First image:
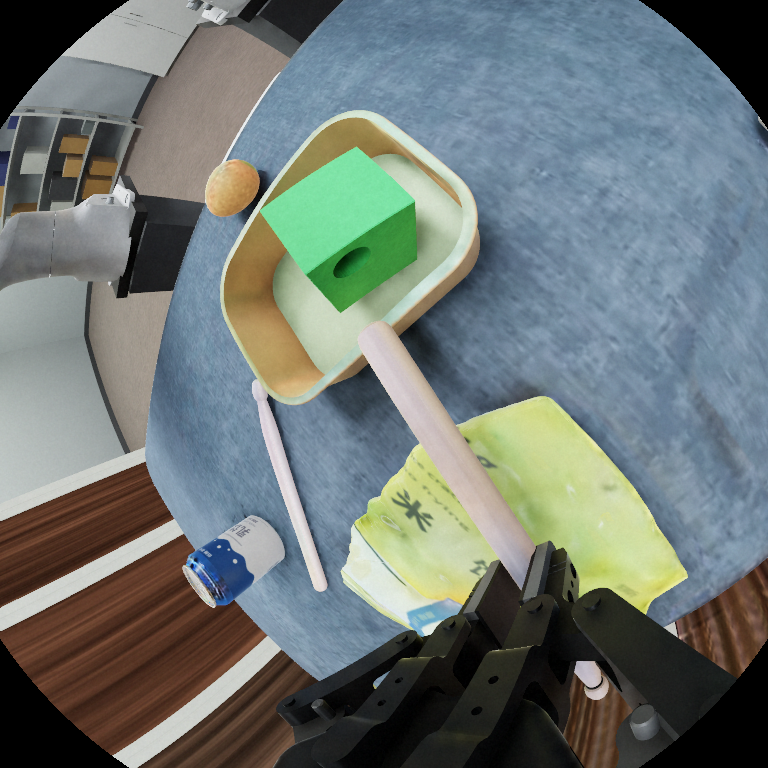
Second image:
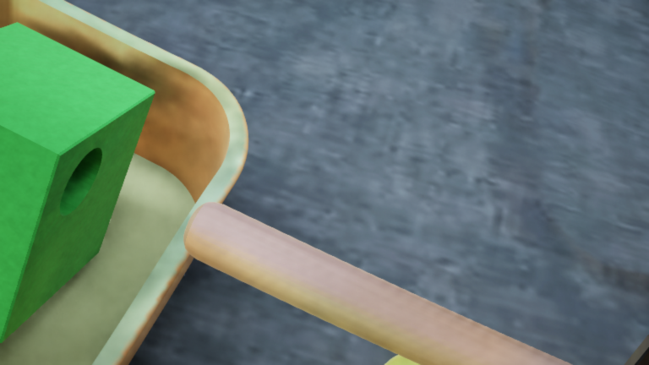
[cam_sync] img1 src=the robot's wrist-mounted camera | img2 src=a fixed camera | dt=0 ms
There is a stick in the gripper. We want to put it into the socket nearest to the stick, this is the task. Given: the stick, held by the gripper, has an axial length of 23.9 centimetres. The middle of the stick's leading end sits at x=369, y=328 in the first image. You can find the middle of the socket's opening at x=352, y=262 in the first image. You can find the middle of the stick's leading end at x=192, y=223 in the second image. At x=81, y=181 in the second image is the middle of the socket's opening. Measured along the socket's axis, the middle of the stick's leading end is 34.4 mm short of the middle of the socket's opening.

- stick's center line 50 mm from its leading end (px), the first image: x=440, y=434
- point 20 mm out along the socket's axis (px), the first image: x=376, y=293

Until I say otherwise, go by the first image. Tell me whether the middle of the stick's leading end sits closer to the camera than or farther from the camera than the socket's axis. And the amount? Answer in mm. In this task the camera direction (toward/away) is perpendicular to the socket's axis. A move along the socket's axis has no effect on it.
closer, 12 mm

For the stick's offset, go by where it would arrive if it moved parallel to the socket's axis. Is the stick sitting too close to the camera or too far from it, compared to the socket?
Too close
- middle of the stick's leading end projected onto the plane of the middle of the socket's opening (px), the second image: x=70, y=162

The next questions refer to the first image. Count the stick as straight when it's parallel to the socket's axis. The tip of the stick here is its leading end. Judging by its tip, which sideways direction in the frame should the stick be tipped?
Left

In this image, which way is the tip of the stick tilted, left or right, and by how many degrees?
Right, 2 degrees
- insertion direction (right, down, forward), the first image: [-0.58, -0.81, 0.11]
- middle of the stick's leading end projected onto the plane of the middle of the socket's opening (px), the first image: x=324, y=268
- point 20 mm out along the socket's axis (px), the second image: x=147, y=215

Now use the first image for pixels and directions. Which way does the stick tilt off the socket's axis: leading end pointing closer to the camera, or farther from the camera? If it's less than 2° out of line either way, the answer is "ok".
farther

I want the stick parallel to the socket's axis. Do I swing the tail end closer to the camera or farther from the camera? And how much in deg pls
farther, 4°

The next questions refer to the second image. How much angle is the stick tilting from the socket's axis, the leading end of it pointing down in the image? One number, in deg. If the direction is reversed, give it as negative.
2

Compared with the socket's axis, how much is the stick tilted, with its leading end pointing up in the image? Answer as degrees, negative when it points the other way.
-2
